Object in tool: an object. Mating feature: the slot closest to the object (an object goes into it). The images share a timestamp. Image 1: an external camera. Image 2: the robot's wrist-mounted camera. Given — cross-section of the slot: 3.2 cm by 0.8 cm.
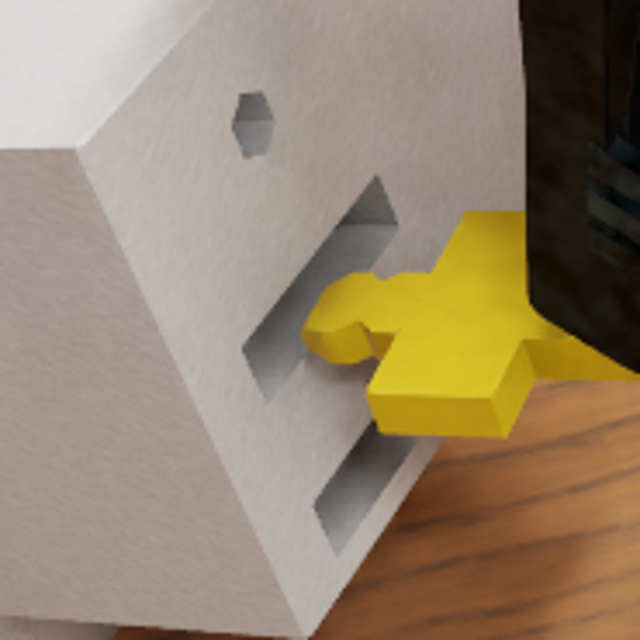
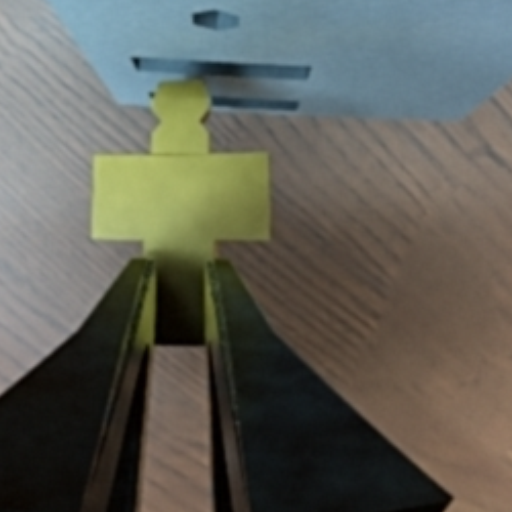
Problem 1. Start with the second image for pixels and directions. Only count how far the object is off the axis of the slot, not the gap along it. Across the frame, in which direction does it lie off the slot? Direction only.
left
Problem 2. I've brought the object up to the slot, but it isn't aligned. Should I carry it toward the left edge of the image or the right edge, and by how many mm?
The right edge, 6.7 mm
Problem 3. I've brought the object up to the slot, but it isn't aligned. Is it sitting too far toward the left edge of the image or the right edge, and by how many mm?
The left edge, 6.7 mm
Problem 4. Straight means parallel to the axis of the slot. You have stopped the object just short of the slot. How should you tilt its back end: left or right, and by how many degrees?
Left, 5°
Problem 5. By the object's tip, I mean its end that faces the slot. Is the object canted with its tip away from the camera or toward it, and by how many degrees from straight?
Tip toward the camera, 3°
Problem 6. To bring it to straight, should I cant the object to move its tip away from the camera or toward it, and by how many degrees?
Tip away from the camera, 3°
